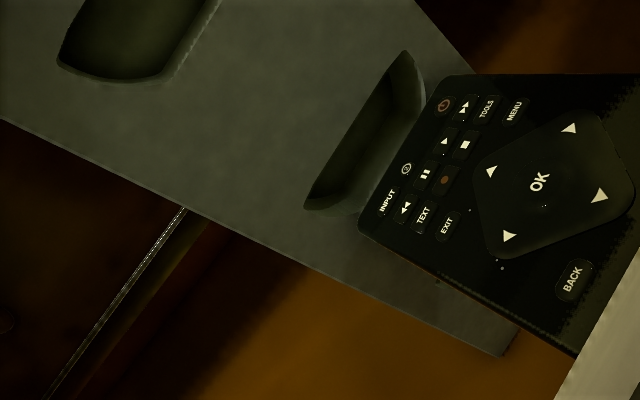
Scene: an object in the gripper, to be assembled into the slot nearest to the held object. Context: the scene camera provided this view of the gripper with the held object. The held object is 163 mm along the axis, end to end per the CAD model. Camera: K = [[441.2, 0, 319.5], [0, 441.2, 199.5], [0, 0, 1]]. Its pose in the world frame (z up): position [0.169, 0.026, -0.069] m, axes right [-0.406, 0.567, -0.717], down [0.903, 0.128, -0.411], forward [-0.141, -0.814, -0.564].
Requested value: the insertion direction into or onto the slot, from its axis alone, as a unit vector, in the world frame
[-0.22, -0.98, 0.00]

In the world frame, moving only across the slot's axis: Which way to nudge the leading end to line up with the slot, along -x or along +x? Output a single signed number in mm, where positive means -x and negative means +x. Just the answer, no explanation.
-2

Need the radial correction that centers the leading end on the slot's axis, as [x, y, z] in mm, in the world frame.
[1.9, -0.4, 13.5]

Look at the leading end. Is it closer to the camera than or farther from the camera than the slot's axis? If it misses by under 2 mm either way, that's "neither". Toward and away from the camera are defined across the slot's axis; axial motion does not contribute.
farther

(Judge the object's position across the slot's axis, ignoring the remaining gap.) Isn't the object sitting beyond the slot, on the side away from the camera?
Yes

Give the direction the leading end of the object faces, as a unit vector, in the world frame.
[-0.16, -0.98, -0.08]

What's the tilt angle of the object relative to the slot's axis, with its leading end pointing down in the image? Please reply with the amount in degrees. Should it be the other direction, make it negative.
4

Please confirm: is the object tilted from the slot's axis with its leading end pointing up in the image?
no

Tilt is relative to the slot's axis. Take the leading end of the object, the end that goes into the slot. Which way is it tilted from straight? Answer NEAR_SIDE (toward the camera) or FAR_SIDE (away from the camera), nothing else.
FAR_SIDE

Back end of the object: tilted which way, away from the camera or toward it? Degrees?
Toward the camera, 4°
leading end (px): (416, 165)
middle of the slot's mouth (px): (374, 145)
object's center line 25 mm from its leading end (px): (475, 181)
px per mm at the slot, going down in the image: 3.3
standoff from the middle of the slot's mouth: 7 mm
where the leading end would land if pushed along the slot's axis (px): (403, 160)
